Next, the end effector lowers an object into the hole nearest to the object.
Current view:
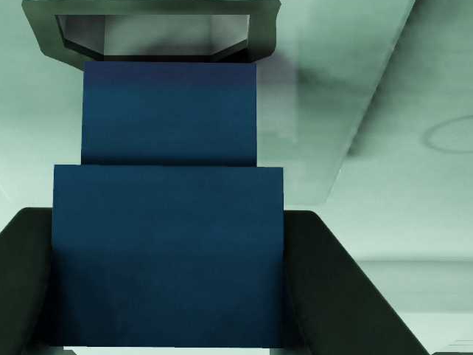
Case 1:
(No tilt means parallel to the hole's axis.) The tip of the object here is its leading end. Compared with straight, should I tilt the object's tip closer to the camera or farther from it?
Farther from the camera.
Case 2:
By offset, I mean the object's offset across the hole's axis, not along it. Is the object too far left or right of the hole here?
right
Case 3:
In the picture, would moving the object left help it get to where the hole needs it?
Yes
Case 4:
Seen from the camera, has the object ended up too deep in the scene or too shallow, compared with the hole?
Too deep
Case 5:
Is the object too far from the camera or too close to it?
Too far from the camera, by 1.9 mm.
